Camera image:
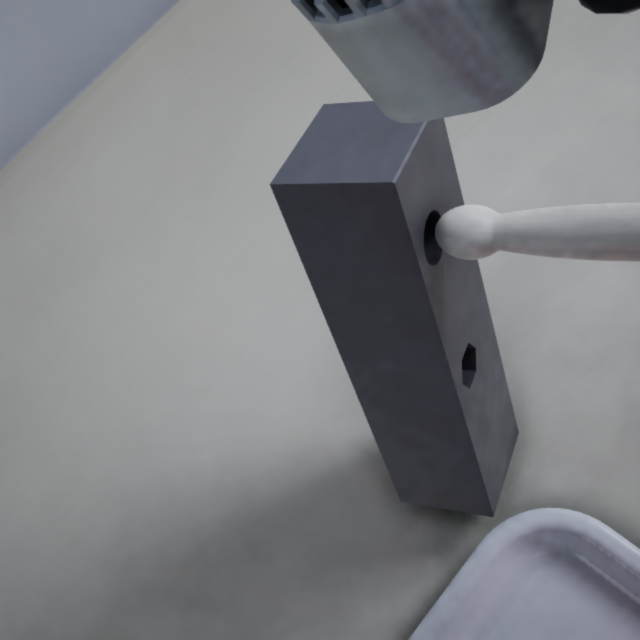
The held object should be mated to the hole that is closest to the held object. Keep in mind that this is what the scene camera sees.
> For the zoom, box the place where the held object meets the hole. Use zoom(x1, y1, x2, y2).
zoom(380, 80, 600, 300)
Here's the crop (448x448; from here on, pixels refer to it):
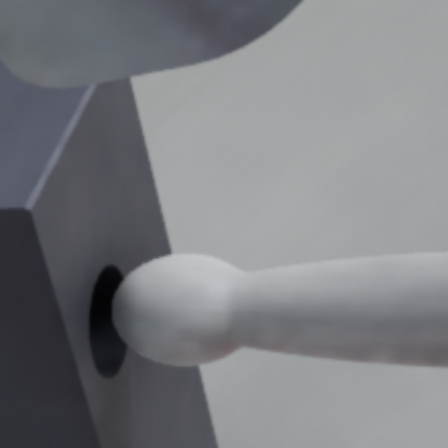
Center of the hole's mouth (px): [110, 322]
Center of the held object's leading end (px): [114, 310]
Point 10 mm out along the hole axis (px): [181, 323]
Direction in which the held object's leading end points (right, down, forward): [-0.88, -0.05, 0.48]
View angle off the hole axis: 69 deg
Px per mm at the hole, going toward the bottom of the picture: 7.4
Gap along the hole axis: 1 mm
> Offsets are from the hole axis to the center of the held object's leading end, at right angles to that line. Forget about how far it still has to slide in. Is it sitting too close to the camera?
Yes
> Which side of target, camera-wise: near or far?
Near.
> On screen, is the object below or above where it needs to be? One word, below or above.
above
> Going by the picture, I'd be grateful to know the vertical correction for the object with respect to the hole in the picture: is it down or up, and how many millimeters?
Down, 2 mm
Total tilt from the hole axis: 1 deg
